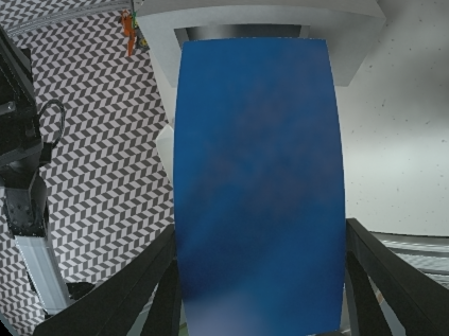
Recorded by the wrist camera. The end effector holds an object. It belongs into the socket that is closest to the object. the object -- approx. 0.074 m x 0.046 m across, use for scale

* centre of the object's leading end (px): (254, 60)
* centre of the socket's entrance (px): (242, 53)
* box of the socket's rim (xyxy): [173, 25, 310, 78]
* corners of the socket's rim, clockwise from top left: (173, 28), (310, 25), (297, 76), (191, 78)
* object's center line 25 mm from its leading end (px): (255, 98)
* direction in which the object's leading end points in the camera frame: [-0.03, -0.98, 0.21]
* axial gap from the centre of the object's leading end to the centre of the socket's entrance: 6.6 mm
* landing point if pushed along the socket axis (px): (254, 52)
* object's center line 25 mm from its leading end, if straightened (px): (254, 95)

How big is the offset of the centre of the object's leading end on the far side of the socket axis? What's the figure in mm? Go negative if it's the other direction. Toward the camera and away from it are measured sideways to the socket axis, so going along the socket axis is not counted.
-1.1

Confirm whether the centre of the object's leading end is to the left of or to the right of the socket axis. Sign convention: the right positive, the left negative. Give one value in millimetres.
+7.3

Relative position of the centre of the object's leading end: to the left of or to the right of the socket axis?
right

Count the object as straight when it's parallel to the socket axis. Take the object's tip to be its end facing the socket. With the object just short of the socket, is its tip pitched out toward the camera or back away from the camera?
Out toward the camera

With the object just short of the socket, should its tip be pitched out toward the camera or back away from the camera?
Back away from the camera

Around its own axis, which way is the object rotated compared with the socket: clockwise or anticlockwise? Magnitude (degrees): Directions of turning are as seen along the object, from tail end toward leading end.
0.4° clockwise

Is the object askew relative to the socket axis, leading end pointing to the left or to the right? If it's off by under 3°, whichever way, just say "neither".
neither
